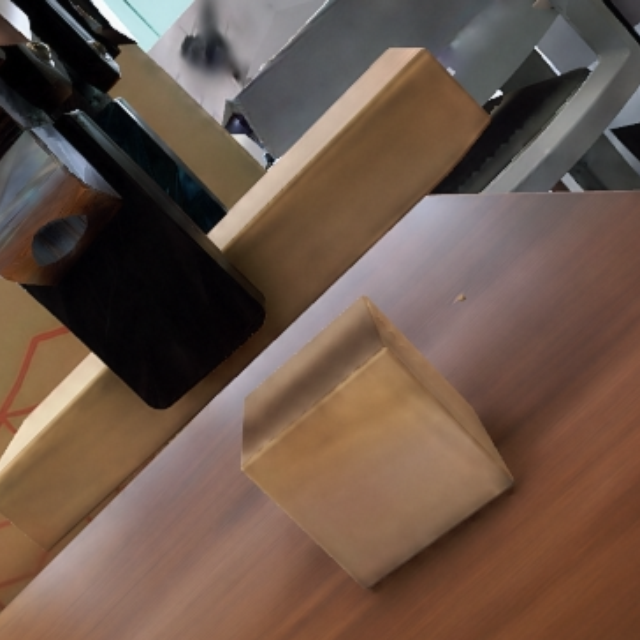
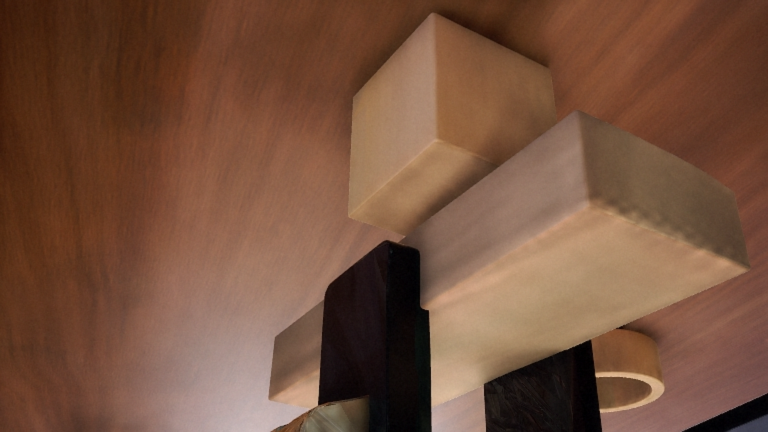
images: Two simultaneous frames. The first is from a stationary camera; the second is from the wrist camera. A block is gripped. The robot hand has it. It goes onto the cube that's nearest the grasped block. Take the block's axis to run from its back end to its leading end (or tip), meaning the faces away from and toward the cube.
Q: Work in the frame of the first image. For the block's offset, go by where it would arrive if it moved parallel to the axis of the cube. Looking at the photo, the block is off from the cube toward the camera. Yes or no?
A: Yes
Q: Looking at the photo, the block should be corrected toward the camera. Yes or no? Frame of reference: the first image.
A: No
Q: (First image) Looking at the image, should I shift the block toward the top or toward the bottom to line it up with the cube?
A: Shift it toward the top of the image.
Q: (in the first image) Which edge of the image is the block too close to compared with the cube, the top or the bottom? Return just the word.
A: bottom
